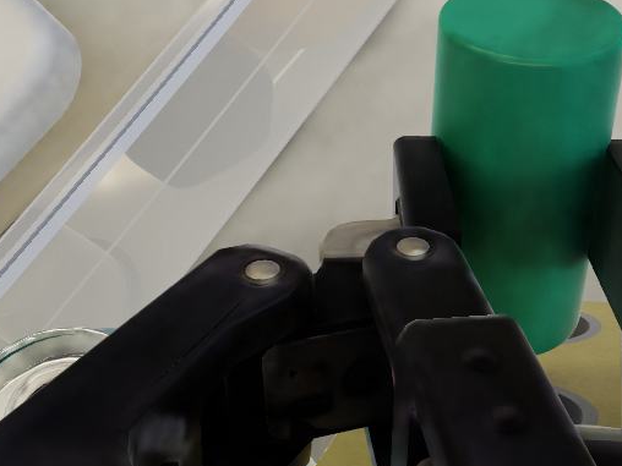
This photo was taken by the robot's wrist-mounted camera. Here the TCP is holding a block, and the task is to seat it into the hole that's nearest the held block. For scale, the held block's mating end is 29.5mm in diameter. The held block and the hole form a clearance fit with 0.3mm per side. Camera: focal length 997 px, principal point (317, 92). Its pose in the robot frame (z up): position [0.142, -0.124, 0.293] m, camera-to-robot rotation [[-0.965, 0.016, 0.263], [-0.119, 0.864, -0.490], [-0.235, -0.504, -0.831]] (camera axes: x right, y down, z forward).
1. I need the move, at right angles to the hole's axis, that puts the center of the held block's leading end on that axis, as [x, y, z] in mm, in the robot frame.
[0.2, 3.0, 4.4]

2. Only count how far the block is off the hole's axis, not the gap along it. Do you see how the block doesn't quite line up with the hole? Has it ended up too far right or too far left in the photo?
It's ended up too far right.

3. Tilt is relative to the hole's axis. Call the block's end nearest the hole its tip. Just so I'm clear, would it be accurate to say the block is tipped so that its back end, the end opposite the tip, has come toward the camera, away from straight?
Yes

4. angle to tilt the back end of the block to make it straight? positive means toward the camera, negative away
-27°

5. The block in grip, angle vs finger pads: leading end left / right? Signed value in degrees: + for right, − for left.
+1

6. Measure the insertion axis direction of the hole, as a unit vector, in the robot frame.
[0.00, 0.83, -0.56]

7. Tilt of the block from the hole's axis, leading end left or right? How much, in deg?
left, 6 degrees

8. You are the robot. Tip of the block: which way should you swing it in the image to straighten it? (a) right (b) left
a

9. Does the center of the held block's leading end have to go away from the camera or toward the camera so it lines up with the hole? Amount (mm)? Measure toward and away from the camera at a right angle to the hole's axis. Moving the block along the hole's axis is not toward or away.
toward, 5.3 mm
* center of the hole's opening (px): (497, 410)
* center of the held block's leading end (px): (499, 303)
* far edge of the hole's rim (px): (497, 382)
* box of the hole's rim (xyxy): [414, 382, 582, 444]
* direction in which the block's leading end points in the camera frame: [0.01, 0.86, 0.51]
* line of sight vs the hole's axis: 69 degrees
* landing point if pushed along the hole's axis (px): (501, 400)
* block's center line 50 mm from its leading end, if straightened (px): (493, 36)
